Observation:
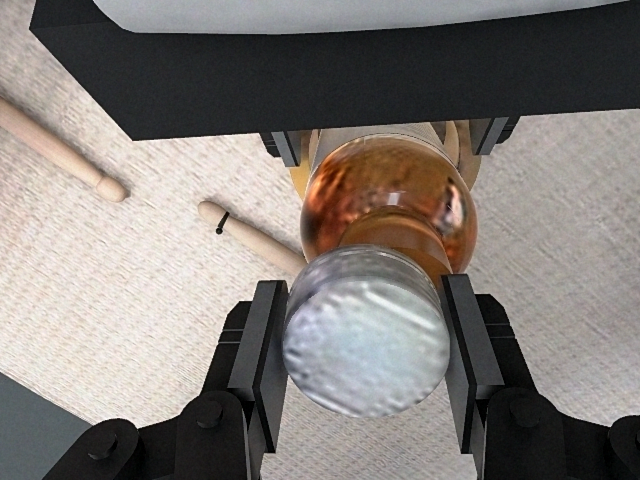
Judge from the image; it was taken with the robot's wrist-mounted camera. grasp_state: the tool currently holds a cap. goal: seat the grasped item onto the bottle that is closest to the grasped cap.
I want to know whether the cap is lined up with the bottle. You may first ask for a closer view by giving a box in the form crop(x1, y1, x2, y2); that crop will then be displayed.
crop(230, 160, 550, 480)
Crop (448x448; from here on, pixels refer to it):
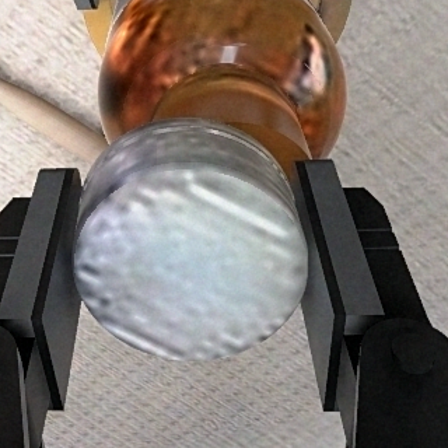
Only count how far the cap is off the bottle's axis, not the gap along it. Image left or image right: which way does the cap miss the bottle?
Image left
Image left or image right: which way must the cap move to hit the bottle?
Image right
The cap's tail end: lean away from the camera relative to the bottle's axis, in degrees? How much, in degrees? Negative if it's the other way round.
-4
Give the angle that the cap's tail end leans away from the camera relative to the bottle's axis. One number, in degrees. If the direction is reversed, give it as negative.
-4
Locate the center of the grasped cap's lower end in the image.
[185, 213]
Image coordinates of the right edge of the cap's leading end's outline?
[294, 211]
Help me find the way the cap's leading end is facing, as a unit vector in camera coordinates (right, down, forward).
[0.08, -0.39, 0.92]
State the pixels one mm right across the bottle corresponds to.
5.1
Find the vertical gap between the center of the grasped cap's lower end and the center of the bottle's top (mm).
5.8 mm
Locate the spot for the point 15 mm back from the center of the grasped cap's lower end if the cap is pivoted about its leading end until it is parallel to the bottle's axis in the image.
[184, 265]
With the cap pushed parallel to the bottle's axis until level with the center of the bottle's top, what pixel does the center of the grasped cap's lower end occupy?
[186, 196]
